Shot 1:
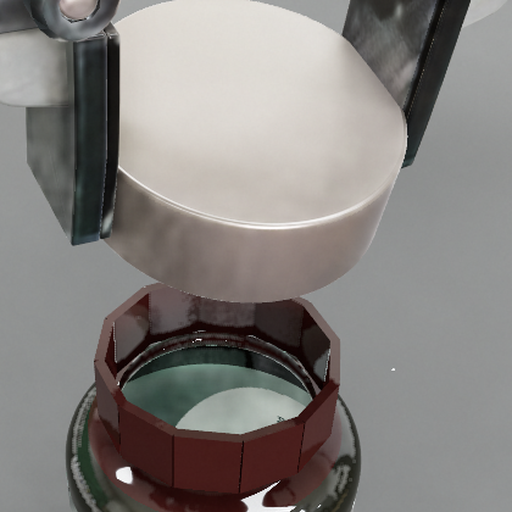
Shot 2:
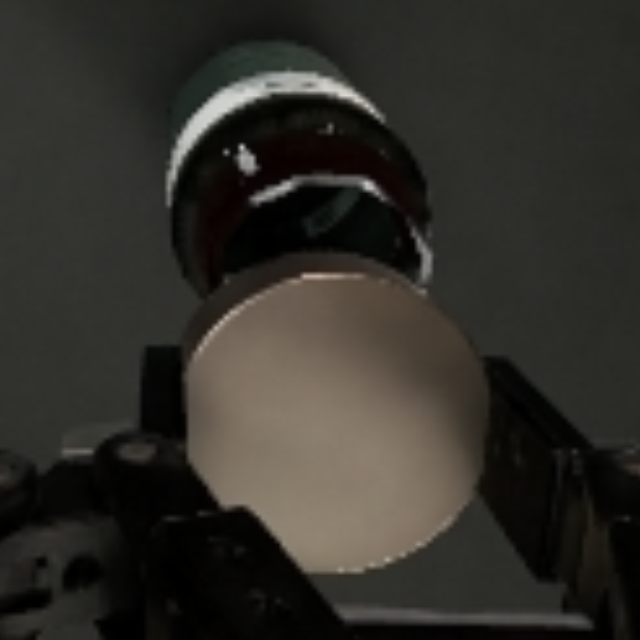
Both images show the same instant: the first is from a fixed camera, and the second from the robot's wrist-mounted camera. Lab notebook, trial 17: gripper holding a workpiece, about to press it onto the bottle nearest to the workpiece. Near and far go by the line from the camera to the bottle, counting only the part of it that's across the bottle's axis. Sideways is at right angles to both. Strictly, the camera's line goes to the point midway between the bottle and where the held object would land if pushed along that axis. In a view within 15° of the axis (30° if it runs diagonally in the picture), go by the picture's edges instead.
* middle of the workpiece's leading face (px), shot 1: (230, 184)
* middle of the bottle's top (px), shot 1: (219, 350)
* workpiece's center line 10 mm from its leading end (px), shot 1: (239, 140)
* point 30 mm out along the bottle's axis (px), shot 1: (226, 220)
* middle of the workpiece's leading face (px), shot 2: (313, 389)
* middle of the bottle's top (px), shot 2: (320, 276)
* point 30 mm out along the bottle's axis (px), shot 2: (348, 347)
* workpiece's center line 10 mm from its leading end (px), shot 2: (323, 410)
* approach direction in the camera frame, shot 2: [0.02, -0.37, 0.93]
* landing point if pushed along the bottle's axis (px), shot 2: (290, 313)
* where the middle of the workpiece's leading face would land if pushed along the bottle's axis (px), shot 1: (224, 313)

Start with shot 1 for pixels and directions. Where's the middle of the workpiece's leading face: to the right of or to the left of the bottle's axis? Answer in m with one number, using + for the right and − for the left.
0.0005

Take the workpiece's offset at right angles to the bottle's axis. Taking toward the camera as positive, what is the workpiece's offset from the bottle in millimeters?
-10.8 mm

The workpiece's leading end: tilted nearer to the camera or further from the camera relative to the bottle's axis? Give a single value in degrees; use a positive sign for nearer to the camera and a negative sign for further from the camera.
-10

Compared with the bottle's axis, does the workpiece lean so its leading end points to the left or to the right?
left

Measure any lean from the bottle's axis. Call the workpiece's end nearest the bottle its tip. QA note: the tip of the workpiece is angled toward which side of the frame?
Left

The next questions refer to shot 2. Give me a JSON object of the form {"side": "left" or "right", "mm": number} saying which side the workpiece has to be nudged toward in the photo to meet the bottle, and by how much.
{"side": "right", "mm": 8.7}

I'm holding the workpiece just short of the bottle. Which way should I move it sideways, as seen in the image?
Right.

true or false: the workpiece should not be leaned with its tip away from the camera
true

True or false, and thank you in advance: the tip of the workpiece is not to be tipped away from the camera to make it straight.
True

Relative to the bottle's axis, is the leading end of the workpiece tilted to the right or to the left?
left

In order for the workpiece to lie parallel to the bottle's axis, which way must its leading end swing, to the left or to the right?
right
